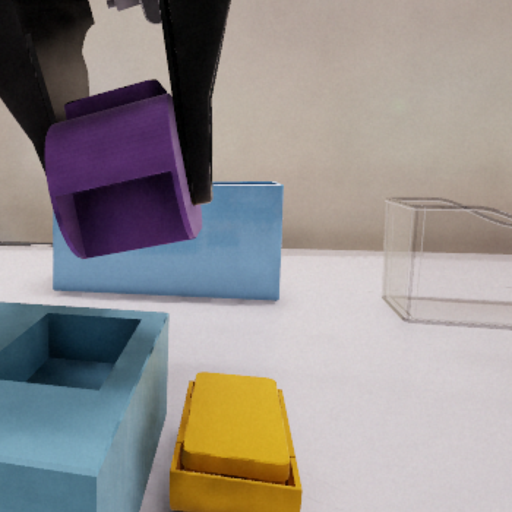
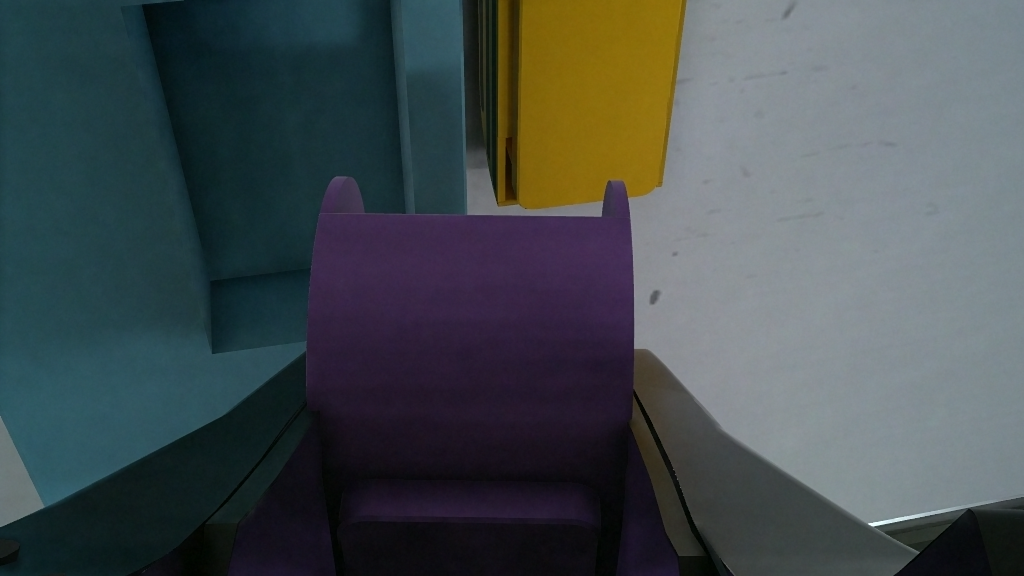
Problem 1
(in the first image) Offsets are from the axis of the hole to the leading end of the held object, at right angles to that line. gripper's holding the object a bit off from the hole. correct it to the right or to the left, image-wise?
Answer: to the left
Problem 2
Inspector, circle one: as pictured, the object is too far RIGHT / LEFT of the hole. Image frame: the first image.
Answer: Right
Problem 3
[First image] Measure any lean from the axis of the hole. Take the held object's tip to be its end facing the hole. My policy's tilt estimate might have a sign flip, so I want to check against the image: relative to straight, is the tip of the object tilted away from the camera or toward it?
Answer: The tip is tilted toward the camera.
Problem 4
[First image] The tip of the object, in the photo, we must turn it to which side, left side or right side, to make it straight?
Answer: left
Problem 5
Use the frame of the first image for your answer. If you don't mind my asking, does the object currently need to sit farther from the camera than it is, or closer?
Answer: farther
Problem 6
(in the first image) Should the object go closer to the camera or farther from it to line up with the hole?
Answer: Farther
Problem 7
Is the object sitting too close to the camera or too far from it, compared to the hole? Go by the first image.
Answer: Too close
